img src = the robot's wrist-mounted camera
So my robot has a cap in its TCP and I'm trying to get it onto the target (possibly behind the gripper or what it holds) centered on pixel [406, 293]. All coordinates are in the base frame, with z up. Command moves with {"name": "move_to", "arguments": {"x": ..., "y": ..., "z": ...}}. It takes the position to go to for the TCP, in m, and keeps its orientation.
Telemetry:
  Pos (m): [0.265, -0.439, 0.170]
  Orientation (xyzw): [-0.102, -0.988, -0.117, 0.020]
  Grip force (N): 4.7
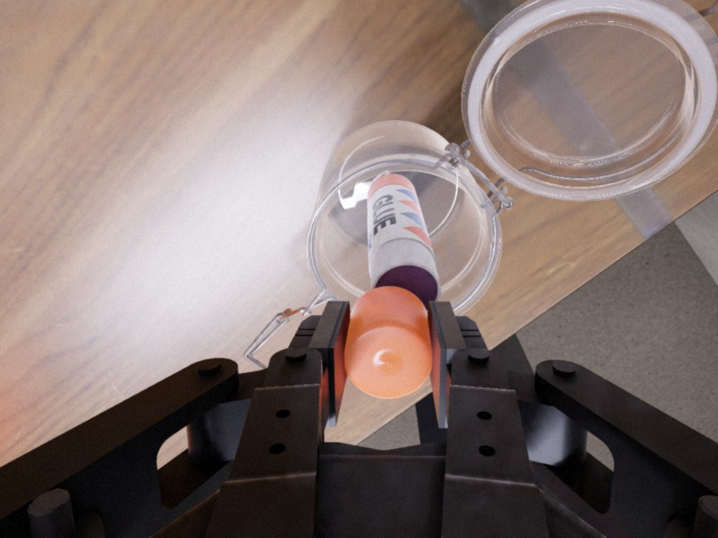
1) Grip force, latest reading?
4.7 N
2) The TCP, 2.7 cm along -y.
{"name": "move_to", "arguments": {"x": 0.265, "y": -0.466, "z": 0.170}}
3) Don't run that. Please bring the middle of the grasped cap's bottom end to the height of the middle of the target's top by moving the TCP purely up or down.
{"name": "move_to", "arguments": {"x": 0.265, "y": -0.439, "z": 0.163}}
